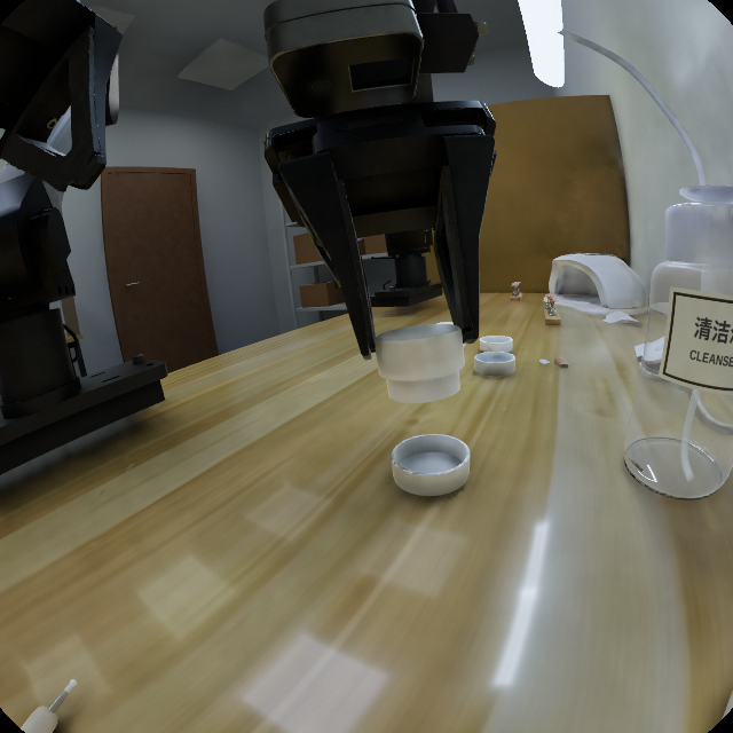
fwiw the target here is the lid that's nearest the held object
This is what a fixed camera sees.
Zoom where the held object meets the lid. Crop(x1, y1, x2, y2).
crop(270, 270, 510, 510)
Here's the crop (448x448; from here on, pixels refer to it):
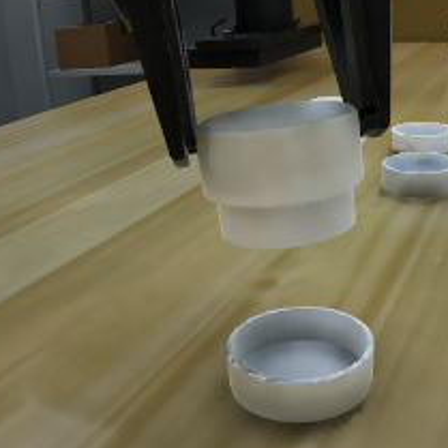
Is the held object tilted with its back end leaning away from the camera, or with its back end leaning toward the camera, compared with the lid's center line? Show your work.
If it were straight, the held object would be seen about 69° from end-on
It's seen about 72° from end-on
Its back end leans 72 - 69 = 3° away from the camera, so its leading end points toward the camera
Answer: Away
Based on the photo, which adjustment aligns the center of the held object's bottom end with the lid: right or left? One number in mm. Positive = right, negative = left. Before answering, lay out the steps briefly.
Leading end at (288, 224), lid at (300, 340)
Gap along the axis ≈ 27.6 mm
Pushed straight in, it lands at (292, 336)
Its miss has a component of 7.4 px left
Scale that way ≈ 4.36 px/mm
Offset = 7.4 / 4.36 = 1.7 mm
Answer: 1.7
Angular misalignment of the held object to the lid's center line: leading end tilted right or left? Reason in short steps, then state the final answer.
Leading end at (288, 224)
20 mm back along its center line: (277, 132)
If it were straight, that would be at (282, 133)
The difference has a component of 5.6 px left
At about 4.85 px/mm, that's 5.6 / 4.85 = 1.2 mm
Its back end leans asin(1.2 / 20) = 3° that way, so its leading end points right
Answer: Right
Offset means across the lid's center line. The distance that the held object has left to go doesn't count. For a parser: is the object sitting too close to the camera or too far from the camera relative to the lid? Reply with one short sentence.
It is too far from the camera.
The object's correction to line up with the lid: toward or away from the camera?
Toward
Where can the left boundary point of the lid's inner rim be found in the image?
(232, 343)
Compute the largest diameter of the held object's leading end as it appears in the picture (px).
134 px
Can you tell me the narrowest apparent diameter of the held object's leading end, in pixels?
41 px
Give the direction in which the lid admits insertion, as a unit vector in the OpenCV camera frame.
[0.10, 0.95, 0.28]
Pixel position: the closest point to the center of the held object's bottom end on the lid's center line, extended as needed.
(296, 228)
